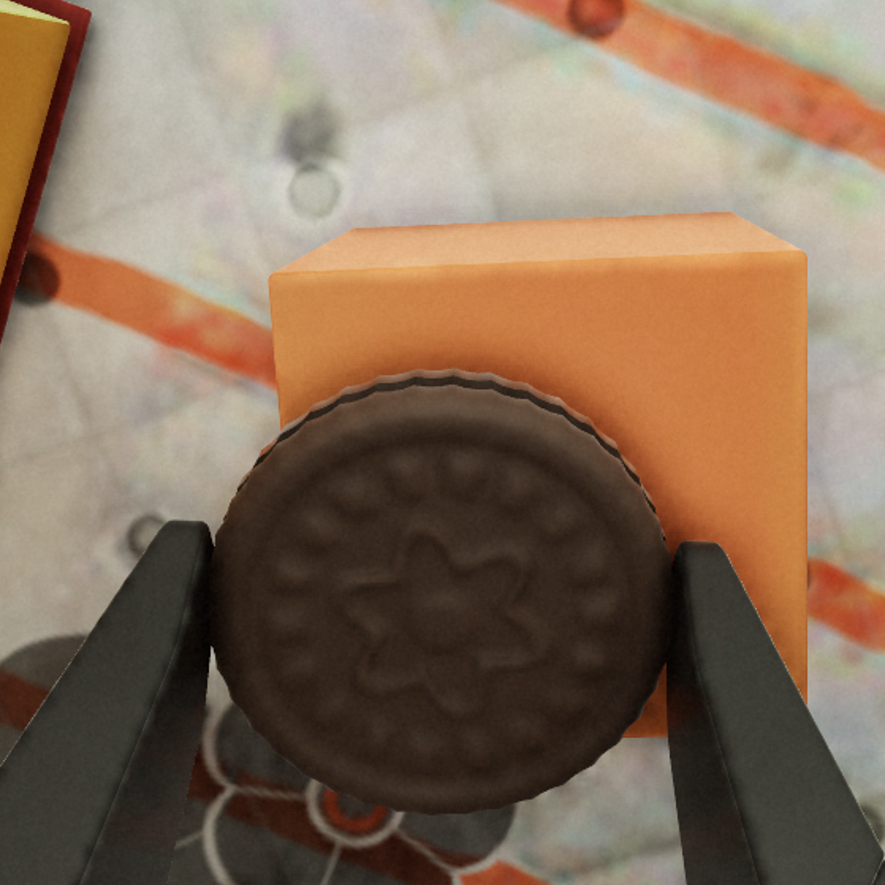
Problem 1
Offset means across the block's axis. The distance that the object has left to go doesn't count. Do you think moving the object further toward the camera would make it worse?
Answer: No
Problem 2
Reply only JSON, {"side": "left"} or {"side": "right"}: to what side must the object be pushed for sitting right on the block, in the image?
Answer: {"side": "right"}
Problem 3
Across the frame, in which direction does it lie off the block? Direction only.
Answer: left
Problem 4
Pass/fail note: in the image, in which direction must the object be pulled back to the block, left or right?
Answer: Right
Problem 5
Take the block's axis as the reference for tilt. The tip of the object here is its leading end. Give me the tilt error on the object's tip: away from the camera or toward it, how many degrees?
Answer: Toward the camera, 5°
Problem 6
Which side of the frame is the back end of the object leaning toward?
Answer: Right
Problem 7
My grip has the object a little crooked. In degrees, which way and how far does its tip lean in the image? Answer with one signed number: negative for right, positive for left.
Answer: 4°
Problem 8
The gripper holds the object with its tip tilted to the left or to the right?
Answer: The tip is tilted to the left.
